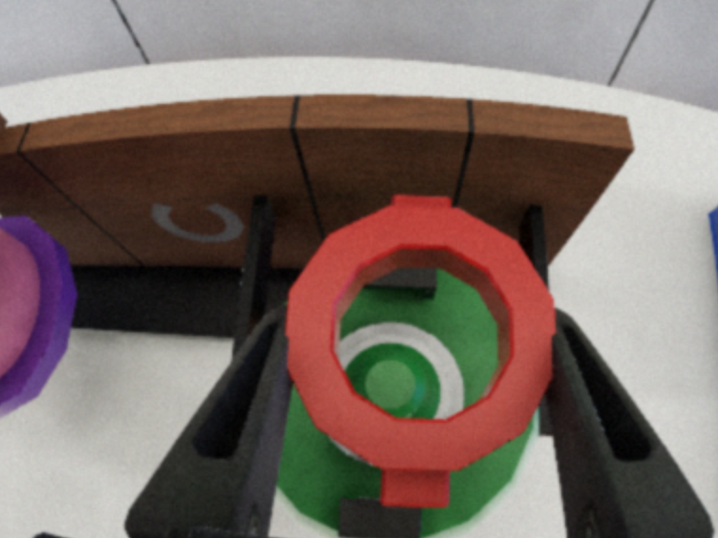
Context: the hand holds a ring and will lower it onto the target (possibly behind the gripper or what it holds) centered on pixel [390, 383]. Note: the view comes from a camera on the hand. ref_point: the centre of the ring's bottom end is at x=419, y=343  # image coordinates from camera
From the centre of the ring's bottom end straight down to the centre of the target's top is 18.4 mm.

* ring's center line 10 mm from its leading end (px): x=422, y=333
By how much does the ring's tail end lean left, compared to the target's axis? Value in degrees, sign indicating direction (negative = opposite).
0
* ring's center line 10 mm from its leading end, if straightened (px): x=421, y=333
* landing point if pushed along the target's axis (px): x=415, y=358
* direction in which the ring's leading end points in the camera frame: [0.03, 0.28, 0.96]
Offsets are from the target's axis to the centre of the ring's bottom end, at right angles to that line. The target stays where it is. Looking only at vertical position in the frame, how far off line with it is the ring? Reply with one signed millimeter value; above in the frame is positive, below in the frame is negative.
+7 mm
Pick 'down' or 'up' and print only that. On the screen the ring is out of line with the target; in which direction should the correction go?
down
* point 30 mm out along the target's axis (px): x=391, y=364
